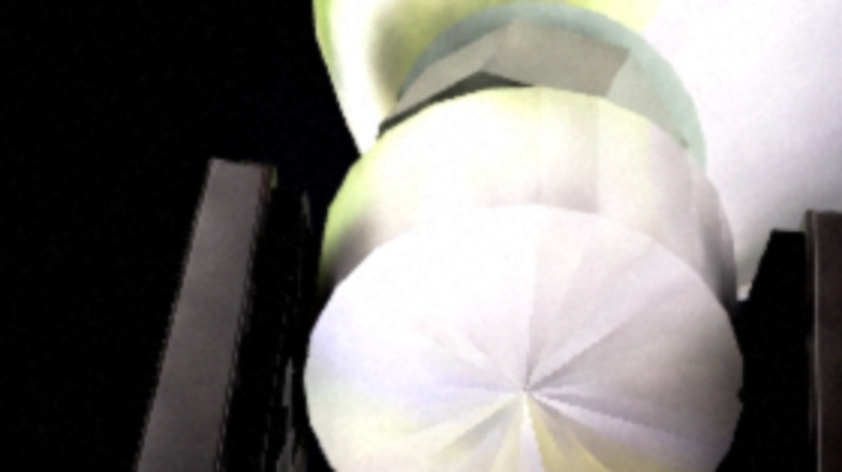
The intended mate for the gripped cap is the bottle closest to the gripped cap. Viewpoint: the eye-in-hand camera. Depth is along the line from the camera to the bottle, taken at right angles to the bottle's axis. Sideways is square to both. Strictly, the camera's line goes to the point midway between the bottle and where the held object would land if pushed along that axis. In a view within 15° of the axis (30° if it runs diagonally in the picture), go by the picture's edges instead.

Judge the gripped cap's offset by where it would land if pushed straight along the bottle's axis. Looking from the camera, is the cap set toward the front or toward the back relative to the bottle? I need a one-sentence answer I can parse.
It is set toward the front.

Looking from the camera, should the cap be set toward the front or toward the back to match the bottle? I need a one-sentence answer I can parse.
It should be set toward the back.

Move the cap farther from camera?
Yes

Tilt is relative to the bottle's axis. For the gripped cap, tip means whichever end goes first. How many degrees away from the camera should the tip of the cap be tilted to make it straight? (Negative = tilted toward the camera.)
2°

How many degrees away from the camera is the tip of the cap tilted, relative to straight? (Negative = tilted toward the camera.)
-2°

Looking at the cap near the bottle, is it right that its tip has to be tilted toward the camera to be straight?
No

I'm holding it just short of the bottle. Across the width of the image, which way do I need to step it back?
To the left.

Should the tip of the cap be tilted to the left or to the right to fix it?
The tip should be tilted to the right.
